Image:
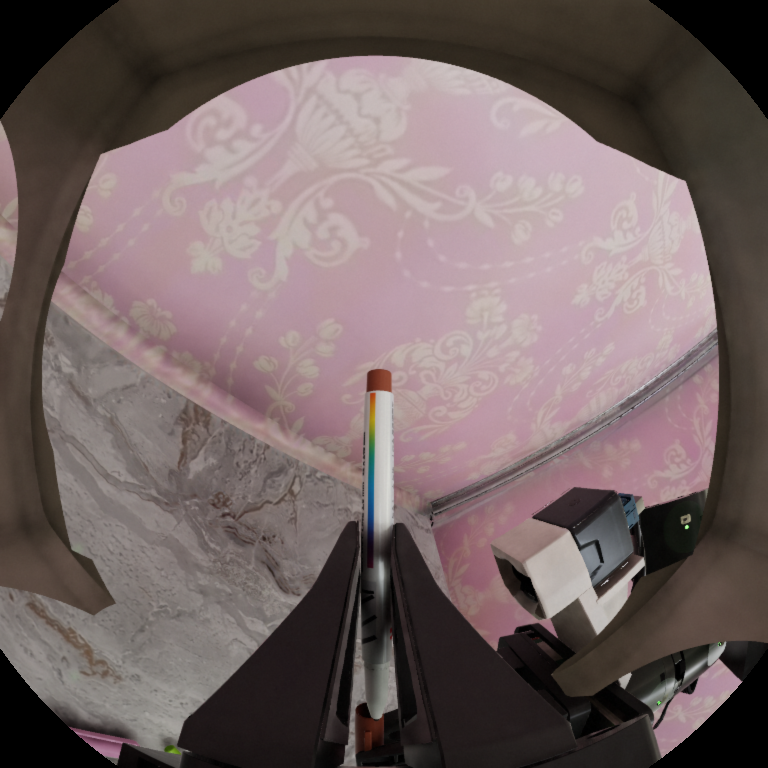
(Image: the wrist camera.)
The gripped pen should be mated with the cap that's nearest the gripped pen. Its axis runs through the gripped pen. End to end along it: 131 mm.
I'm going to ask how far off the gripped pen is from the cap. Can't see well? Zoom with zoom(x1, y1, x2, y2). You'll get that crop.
zoom(320, 648, 440, 768)
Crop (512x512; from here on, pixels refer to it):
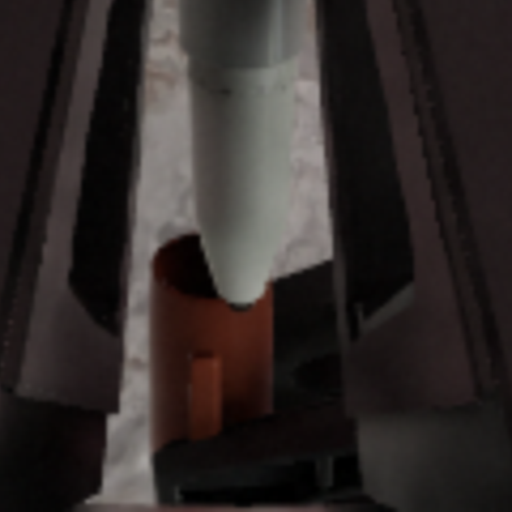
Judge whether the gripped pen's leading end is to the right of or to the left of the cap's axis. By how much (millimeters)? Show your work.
Leading end at (240, 310), cap at (210, 265)
Gap along the axis ≈ 2.9 mm
Pushed straight in, it lands at (240, 329)
Its miss has a component of 30.6 px right
Scale that way ≈ 11.44 px/mm
Offset = 30.6 / 11.44 = 2.7 mm
So: 2.7 mm right
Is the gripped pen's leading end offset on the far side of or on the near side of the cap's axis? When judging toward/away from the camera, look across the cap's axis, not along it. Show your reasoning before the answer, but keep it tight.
Leading end at (240, 310), cap at (210, 265)
Gap along the axis ≈ 2.9 mm
Pushed straight in, it lands at (240, 329)
Its miss has a component of 63.9 px to the near side
Scale that way ≈ 6.94 px/mm
Offset = 63.9 / 6.94 = 9.2 mm
So: Near side
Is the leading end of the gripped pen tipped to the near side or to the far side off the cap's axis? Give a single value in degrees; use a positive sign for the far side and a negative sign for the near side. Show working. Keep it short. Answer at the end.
If it were straight, the gripped pen would be seen about 42° from end-on
It's seen about 48° from end-on
Its rear end leans 48 - 42 = 6° to the far side, so its leading end points to the near side
So: -6
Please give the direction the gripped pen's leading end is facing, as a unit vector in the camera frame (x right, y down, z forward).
[-0.01, 0.95, -0.31]
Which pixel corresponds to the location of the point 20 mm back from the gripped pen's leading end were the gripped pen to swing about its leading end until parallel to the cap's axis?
(242, 162)
